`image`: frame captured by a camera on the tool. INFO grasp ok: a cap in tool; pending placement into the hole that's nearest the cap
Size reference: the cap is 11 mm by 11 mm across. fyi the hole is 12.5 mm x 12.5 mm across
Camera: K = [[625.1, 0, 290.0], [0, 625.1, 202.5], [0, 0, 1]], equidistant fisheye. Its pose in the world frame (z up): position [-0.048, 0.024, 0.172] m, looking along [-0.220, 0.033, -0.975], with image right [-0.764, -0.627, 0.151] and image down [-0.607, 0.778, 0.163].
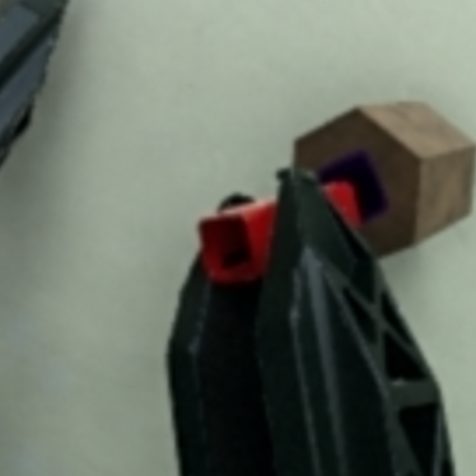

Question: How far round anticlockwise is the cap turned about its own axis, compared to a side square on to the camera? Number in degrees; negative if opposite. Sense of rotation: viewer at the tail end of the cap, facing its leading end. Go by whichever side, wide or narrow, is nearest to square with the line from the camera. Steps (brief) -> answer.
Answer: Across its leading end, its midline runs from x=332, y=184 to x=341, y=232
Square to the camera, that would run from x=328, y=185 to x=345, y=232
So it's rolled about 10° clockwise
So: -10
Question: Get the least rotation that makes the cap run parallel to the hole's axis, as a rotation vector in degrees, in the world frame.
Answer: [0, 1, 0]
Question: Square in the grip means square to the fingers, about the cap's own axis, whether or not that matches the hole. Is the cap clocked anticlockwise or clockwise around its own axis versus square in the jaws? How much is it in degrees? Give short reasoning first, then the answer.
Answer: Across its leading end, its midline runs from x=332, y=184 to x=341, y=232
Square in the fingers, that would run from x=327, y=185 to x=346, y=231
So it's rolled about 13° clockwise
So: clockwise, 13 deg
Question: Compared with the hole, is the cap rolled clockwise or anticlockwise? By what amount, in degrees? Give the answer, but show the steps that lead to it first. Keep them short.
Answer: Across its leading end, its midline runs from x=332, y=184 to x=341, y=232
Matched to the hole, that would run from x=327, y=185 to x=346, y=231
So it's rolled about 13° clockwise
So: clockwise, 13 deg
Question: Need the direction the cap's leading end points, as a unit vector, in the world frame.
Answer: [-0.50, -0.45, -0.74]
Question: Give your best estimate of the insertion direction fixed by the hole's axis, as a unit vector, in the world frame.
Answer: [-0.51, -0.45, -0.73]
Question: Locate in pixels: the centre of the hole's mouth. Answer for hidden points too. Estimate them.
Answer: x=351, y=190
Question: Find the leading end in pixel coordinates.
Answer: x=336, y=208
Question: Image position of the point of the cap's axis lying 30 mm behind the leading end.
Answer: x=245, y=241
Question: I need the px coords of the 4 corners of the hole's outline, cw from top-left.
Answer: x=317, y=174, x=363, y=152, x=386, y=207, x=339, y=227
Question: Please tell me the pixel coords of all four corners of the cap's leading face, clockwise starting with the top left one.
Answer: x=311, y=187, x=353, y=180, x=363, y=230, x=320, y=235
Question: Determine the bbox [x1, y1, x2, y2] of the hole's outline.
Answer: [317, 152, 386, 227]
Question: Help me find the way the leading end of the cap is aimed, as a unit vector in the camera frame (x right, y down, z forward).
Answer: [0.55, -0.17, 0.81]
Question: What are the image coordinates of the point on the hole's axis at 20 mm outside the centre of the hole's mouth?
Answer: x=299, y=206
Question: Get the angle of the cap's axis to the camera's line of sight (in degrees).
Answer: 32 deg
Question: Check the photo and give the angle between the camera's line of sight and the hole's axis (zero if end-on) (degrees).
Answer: 30 deg
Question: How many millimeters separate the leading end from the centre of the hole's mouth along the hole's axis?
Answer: 7.2 mm
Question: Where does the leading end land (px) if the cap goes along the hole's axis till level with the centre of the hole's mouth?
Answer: x=354, y=202
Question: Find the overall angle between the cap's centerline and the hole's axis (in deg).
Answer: 1 deg
